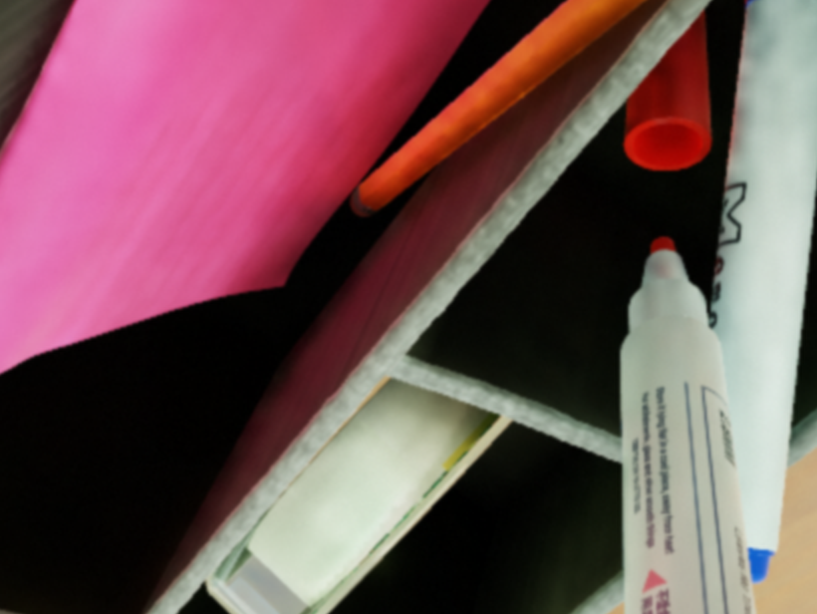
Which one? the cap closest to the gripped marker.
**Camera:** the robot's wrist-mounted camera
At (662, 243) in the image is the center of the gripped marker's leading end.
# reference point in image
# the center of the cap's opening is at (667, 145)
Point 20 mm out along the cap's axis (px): (666, 240)
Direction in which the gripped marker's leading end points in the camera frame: [0.11, -0.68, 0.72]
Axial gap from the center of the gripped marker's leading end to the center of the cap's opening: 23 mm
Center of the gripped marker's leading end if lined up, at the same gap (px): (665, 255)
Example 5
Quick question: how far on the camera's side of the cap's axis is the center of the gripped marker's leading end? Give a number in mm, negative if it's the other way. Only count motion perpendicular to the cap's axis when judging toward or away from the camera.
4
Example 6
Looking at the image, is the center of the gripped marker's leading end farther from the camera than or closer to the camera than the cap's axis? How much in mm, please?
Closer, 4 mm
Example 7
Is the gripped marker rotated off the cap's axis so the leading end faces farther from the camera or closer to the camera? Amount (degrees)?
Farther, 22 degrees
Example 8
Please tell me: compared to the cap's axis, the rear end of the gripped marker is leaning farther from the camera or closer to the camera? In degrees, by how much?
Closer, 22 degrees
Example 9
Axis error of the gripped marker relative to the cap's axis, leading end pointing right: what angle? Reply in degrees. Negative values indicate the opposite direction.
-3
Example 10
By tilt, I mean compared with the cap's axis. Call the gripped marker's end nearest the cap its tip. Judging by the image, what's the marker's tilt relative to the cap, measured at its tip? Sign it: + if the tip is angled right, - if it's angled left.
-3°
